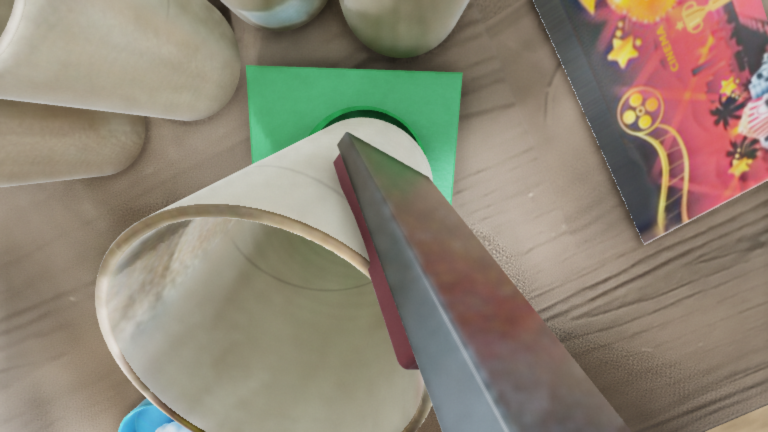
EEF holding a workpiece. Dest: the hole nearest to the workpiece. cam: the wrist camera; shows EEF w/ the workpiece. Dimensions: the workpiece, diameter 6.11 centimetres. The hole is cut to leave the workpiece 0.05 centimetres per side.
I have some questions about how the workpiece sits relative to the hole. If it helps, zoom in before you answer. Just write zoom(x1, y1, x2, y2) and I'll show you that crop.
zoom(170, 10, 580, 420)
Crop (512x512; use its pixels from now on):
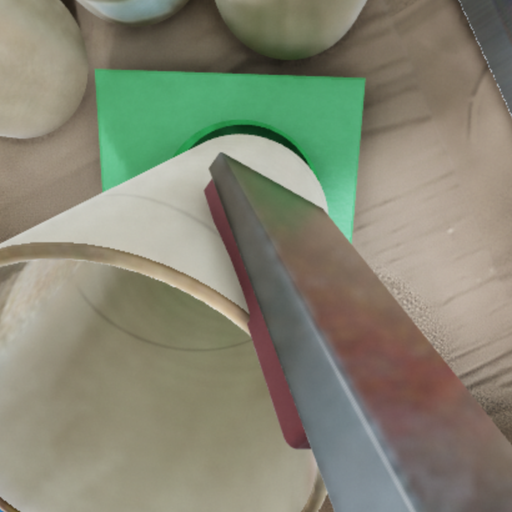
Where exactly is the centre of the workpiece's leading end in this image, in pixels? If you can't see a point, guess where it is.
[243, 221]
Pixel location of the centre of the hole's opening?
[241, 204]
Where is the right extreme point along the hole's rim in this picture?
[322, 204]
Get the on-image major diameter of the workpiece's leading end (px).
169 px
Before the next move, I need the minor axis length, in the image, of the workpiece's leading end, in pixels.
156 px
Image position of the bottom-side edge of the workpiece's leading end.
[247, 294]
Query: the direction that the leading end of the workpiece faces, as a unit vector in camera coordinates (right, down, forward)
[0.14, -0.41, 0.90]
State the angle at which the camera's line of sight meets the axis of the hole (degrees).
7 deg
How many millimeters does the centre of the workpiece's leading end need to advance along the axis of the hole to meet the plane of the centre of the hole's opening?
Can't tell exactly when looking along the axis: probably 2 to 18 mm. A side view would help.
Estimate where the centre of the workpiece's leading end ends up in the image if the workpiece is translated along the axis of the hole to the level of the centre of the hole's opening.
[245, 218]
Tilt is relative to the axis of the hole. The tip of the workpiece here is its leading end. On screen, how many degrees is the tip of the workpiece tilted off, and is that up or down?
11°, up
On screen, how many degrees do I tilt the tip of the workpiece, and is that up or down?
11°, down
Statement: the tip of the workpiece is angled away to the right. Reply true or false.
true
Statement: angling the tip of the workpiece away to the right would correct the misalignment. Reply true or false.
false
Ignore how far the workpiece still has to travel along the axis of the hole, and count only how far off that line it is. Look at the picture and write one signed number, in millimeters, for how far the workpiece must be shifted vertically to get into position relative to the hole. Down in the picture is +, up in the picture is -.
-5 mm
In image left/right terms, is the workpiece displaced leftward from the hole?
No
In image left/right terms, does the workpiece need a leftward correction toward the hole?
Yes
